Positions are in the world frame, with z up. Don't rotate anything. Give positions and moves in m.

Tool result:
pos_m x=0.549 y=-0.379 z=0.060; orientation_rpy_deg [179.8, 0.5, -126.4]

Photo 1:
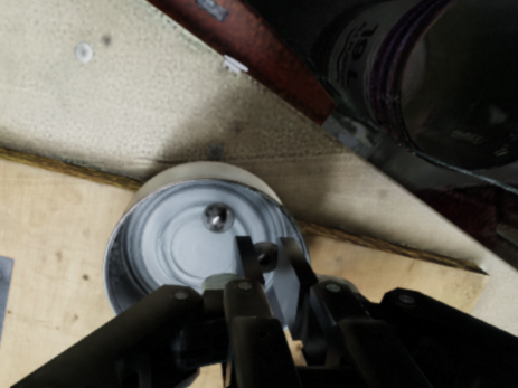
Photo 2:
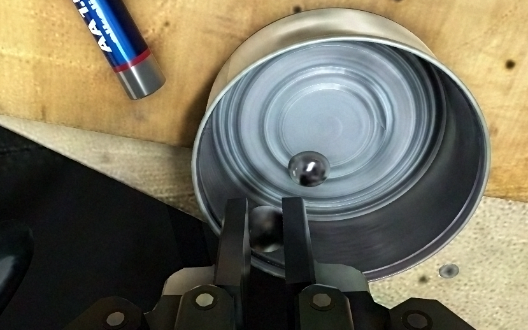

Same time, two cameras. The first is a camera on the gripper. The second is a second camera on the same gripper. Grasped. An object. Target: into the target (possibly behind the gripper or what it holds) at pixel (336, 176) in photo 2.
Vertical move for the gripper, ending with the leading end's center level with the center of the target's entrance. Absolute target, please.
x=0.549 y=-0.379 z=0.054
